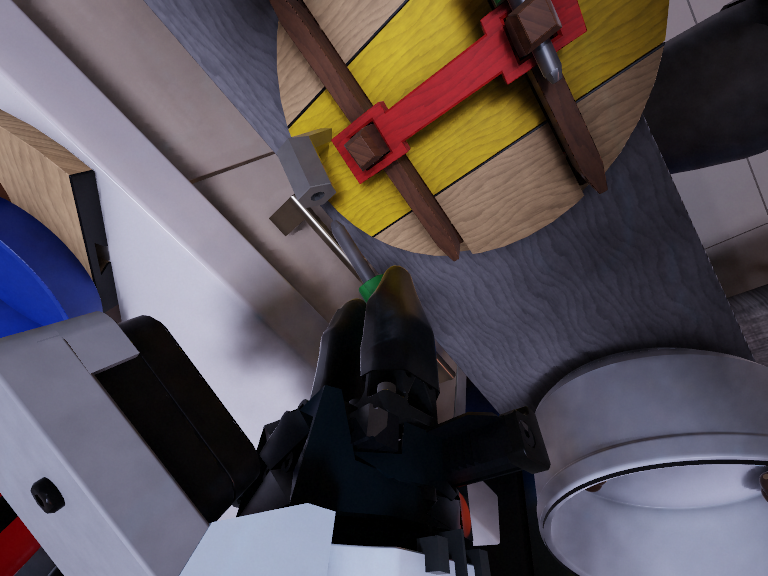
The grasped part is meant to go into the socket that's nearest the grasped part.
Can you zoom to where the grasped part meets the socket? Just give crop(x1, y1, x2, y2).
crop(270, 160, 400, 290)
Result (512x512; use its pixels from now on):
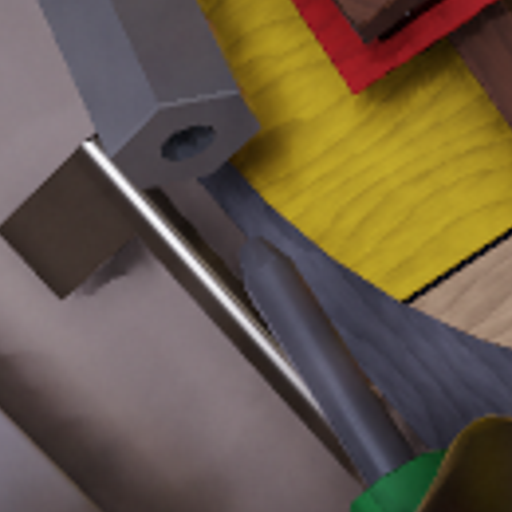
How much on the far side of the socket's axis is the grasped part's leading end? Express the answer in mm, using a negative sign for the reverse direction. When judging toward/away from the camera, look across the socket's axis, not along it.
0.2
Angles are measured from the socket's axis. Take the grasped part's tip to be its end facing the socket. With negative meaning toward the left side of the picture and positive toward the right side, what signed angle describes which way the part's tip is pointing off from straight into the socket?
-6.8°
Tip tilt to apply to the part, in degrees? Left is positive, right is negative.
-6.8°
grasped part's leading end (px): (250, 245)
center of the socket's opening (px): (187, 143)
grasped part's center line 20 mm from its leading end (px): (325, 365)
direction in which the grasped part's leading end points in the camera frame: [-0.53, -0.83, 0.18]
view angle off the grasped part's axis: 65.3 degrees
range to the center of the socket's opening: 18.5 cm
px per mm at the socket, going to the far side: 3.7
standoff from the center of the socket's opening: 17.1 mm
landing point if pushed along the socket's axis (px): (200, 138)
